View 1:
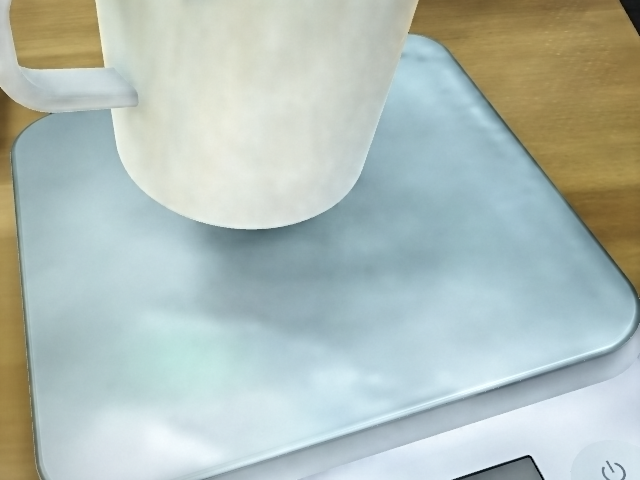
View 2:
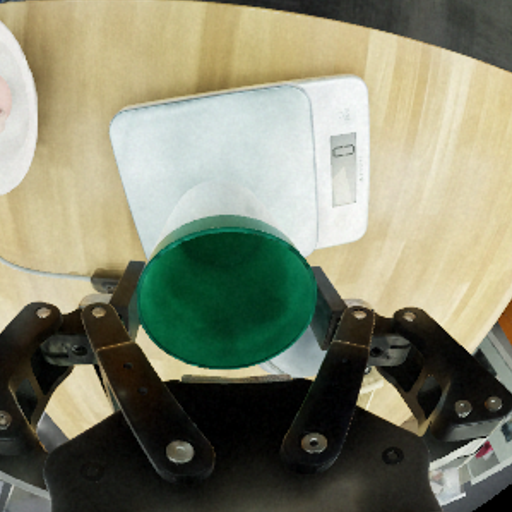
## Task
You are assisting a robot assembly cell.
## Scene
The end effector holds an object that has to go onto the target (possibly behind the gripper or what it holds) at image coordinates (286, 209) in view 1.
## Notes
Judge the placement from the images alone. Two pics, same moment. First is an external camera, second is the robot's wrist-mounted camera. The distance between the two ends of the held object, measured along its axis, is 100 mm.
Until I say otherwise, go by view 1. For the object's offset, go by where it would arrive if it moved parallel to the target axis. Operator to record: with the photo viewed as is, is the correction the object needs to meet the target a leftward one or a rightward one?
Rightward

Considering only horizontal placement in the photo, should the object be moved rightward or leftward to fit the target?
It should be moved rightward.

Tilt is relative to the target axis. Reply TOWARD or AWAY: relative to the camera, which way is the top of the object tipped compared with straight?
TOWARD

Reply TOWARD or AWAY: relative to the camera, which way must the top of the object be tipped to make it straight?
AWAY

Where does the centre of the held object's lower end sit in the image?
(242, 142)

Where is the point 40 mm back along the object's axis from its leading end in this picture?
(254, 9)

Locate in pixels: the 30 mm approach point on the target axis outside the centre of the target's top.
(275, 125)

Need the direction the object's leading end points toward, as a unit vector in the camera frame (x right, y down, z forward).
[-0.14, 0.66, 0.74]

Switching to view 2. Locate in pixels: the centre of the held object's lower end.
(218, 224)

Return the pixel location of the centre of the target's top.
(219, 195)

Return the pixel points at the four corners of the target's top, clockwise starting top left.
(103, 114), (308, 81), (318, 257), (152, 276)

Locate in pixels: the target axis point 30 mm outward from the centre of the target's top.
(218, 215)

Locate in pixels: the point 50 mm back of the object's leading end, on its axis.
(222, 256)

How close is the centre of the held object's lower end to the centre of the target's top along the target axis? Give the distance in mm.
26 mm

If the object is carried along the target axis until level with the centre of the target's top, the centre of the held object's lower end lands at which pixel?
(220, 205)

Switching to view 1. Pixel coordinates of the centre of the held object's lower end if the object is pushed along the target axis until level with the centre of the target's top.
(254, 214)
